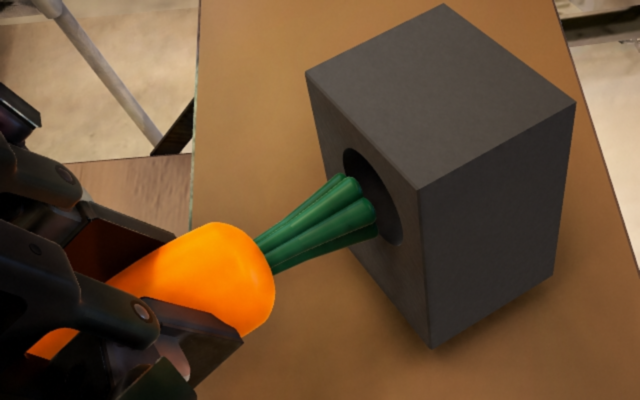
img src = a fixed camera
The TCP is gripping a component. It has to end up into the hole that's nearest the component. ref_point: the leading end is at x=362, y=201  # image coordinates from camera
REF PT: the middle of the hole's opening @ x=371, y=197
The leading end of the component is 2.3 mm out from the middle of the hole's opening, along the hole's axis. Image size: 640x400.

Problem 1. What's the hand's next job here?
Shift the component 2 mm closer to the camera. Then push it straight in.
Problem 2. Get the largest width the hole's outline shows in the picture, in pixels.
110
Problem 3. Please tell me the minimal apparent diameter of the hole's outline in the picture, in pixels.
32
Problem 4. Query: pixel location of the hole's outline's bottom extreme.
x=398, y=245
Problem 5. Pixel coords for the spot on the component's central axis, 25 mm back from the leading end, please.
x=283, y=246
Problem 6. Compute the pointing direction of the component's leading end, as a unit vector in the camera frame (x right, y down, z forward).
[0.85, -0.47, 0.24]
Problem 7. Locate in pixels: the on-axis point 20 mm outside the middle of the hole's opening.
x=308, y=232
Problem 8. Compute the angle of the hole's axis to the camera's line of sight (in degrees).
73
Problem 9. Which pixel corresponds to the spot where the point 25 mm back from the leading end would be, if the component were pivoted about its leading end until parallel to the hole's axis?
x=282, y=245
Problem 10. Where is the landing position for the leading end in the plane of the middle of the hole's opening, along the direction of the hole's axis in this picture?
x=369, y=198
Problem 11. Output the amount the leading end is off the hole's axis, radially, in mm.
2
